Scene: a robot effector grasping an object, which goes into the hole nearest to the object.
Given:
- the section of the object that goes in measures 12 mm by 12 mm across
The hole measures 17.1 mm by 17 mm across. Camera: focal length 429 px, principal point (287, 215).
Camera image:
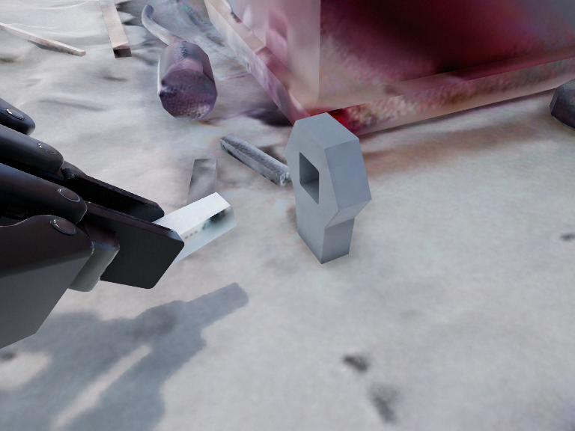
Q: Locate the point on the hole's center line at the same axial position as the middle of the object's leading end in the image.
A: (227, 204)
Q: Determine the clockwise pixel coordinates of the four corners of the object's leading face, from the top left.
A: (218, 189), (231, 204), (237, 226), (224, 211)
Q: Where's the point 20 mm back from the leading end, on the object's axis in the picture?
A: (181, 232)
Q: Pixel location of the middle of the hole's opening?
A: (308, 178)
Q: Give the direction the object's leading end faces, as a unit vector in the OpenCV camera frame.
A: [0.82, -0.47, 0.33]
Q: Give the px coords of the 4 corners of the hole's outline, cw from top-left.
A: (299, 150), (319, 171), (318, 205), (299, 183)
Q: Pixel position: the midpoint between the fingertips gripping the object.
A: (155, 244)
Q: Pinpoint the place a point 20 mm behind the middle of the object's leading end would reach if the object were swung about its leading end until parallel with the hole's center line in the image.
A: (177, 224)
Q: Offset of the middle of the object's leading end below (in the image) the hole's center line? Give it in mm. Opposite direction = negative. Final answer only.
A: 2
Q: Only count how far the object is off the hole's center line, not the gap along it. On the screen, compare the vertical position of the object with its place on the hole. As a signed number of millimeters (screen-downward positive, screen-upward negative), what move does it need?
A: -2 mm
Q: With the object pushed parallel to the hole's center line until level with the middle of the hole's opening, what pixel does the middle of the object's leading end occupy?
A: (309, 182)
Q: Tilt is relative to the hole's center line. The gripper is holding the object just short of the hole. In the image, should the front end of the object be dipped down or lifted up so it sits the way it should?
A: down
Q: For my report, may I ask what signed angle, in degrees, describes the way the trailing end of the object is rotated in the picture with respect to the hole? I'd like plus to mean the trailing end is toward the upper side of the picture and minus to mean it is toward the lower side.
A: -10°
